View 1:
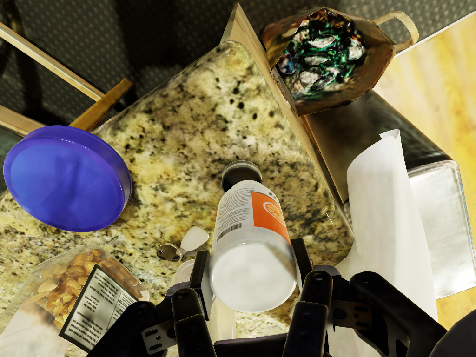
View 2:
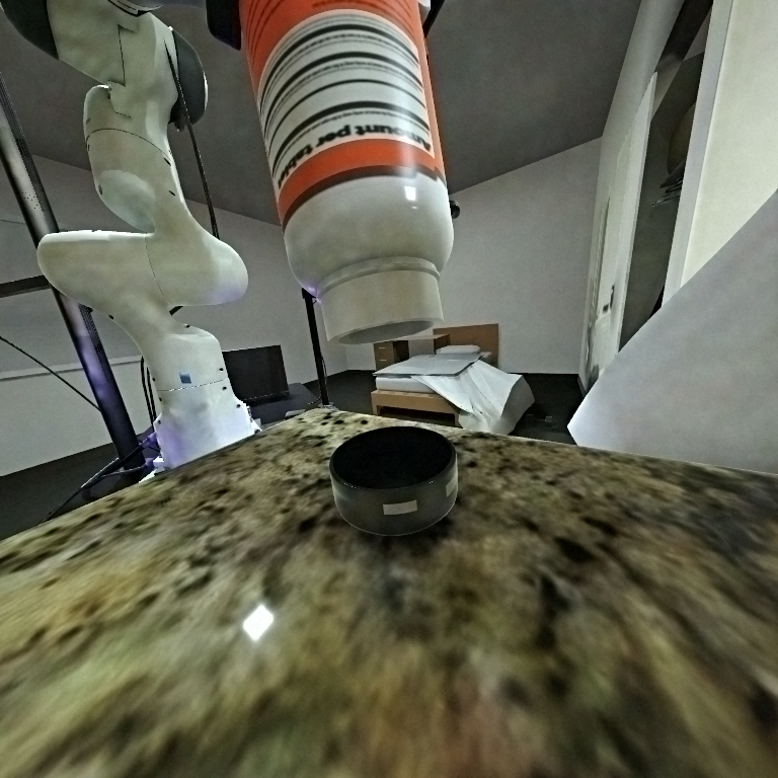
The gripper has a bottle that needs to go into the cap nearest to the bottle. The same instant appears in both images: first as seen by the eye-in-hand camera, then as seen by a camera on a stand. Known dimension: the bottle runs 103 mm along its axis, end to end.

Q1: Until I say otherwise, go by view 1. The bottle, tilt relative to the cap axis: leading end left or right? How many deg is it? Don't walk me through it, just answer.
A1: left, 1 deg
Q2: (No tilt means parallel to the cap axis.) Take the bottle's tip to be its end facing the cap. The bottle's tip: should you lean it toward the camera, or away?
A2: toward
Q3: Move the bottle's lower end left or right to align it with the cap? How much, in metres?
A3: left, 0.0060 m
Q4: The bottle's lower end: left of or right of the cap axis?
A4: right
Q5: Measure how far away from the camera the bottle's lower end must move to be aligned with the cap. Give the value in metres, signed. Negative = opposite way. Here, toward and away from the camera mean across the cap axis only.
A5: 0.0085
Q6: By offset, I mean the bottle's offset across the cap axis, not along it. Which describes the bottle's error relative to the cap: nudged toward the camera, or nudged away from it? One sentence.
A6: It's nudged toward the camera.
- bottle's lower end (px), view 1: [248, 199]
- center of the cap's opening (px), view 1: [241, 184]
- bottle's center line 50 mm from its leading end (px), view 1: [250, 229]
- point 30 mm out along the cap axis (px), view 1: [241, 203]
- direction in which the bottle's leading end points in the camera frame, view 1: [0.01, -0.36, 0.93]
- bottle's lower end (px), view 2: [385, 334]
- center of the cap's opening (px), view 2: [391, 451]
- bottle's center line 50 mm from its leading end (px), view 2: [356, 172]
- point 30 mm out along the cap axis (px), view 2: [381, 357]
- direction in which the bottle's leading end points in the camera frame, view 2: [0.18, 0.98, 0.06]
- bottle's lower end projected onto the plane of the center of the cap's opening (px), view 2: [396, 436]
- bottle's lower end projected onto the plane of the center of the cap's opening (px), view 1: [248, 177]
